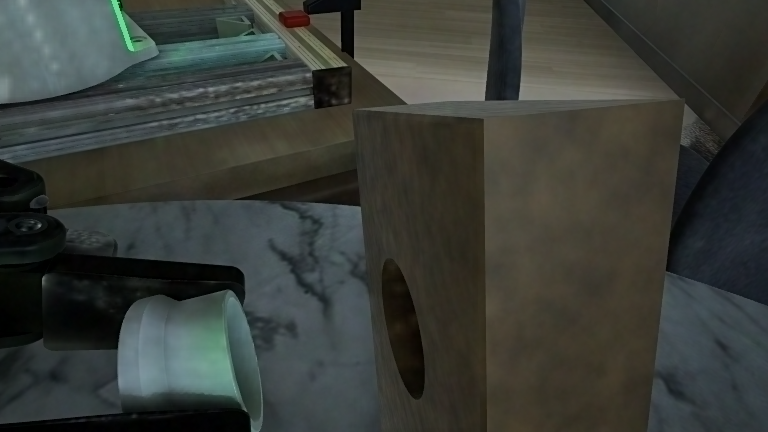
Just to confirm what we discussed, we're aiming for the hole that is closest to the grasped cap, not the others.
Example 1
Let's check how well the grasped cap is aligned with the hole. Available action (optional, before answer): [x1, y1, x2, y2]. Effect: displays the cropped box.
[0, 2, 430, 432]
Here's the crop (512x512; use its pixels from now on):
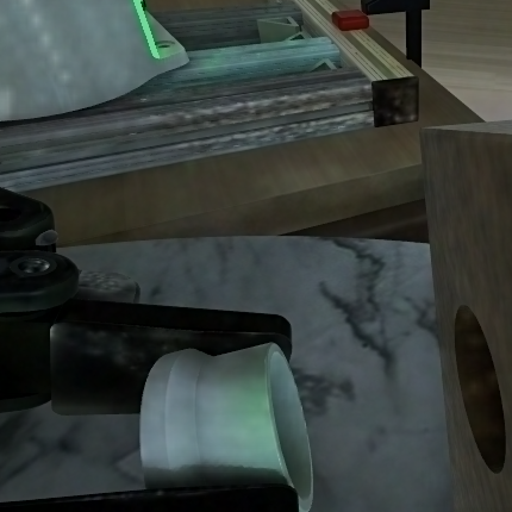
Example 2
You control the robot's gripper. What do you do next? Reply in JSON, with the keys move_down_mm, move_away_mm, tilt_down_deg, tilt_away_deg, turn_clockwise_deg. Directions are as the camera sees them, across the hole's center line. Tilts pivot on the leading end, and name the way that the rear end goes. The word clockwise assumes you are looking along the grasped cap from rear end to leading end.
{"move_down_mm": 0.3, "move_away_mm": -0.4, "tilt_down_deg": -5, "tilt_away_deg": -4, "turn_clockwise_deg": 0}
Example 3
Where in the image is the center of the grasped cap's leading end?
[292, 423]
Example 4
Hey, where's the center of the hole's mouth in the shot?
[476, 386]
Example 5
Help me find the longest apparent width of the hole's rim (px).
172 px
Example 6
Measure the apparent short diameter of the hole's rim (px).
38 px
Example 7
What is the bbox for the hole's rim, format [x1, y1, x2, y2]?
[454, 304, 505, 473]
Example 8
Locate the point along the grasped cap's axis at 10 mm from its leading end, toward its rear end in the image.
[231, 441]
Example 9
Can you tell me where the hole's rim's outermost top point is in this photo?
[459, 305]
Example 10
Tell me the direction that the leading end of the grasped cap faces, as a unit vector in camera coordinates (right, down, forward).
[0.95, -0.24, 0.19]
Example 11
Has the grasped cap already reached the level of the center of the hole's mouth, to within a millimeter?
no
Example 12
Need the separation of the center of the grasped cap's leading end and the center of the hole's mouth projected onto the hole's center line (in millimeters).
33.2 mm
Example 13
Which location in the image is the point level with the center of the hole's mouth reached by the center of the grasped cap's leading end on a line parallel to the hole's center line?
[475, 384]
